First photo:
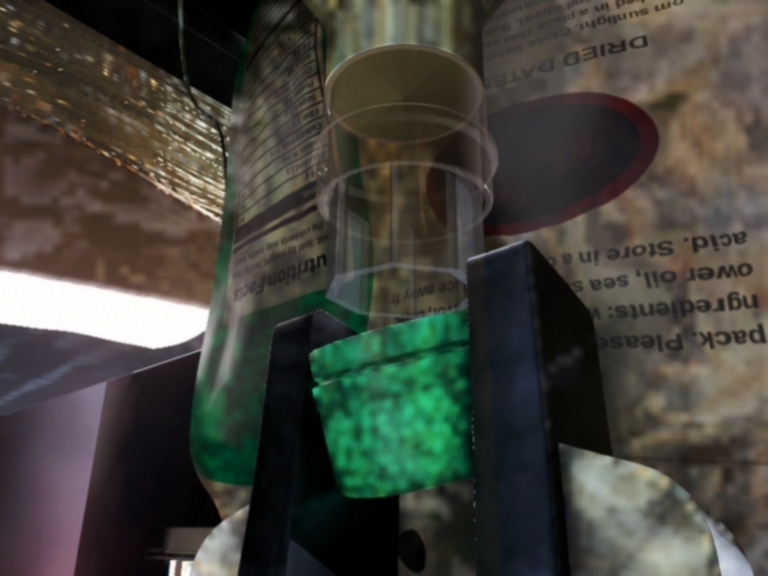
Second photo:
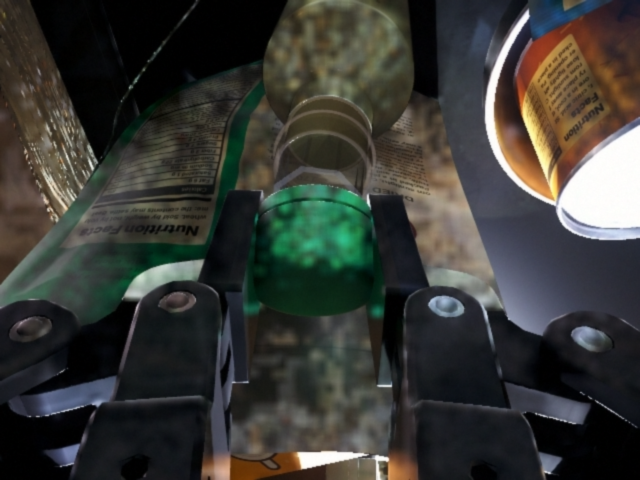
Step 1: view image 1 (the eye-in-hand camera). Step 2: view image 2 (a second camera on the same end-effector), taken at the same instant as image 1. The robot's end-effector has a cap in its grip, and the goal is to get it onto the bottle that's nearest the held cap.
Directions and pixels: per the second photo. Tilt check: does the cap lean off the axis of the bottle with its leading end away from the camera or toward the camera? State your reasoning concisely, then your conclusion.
Leading end at [314, 219]
10 mm back along its center line: [314, 260]
If it were straight, that would be at [309, 250]
The difference has a component of 10.3 px away from the camera
At about 3.59 px/mm, that's 10.3 / 3.59 = 2.9 mm
Its tail end leans asin(2.9 / 10) = 17° that way, so its leading end points toward the camera
So: toward
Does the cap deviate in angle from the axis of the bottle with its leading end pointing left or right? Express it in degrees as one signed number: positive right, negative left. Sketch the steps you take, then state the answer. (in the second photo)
Leading end at [314, 219]
10 mm back along its center line: [314, 260]
If it were straight, that would be at [309, 250]
The difference has a component of 6.0 px right
At about 4.94 px/mm, that's 6.0 / 4.94 = 1.2 mm
Its tail end leans asin(1.2 / 10) = 7° that way, so its leading end points left
So: -7
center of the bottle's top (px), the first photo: [404, 294]
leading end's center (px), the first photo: [405, 331]
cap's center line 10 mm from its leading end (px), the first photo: [425, 409]
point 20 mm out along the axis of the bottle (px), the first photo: [404, 452]
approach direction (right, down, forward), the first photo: [0.01, -0.94, 0.35]
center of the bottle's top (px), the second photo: [316, 205]
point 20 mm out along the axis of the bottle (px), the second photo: [306, 267]
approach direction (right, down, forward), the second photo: [0.10, -0.66, 0.75]
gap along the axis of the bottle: 5.1 mm
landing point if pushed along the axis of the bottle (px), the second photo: [317, 205]
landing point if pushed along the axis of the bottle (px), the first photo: [405, 293]
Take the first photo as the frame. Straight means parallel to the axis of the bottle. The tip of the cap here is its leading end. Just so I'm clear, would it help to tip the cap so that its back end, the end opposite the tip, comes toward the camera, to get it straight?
Yes
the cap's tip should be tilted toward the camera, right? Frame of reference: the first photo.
no
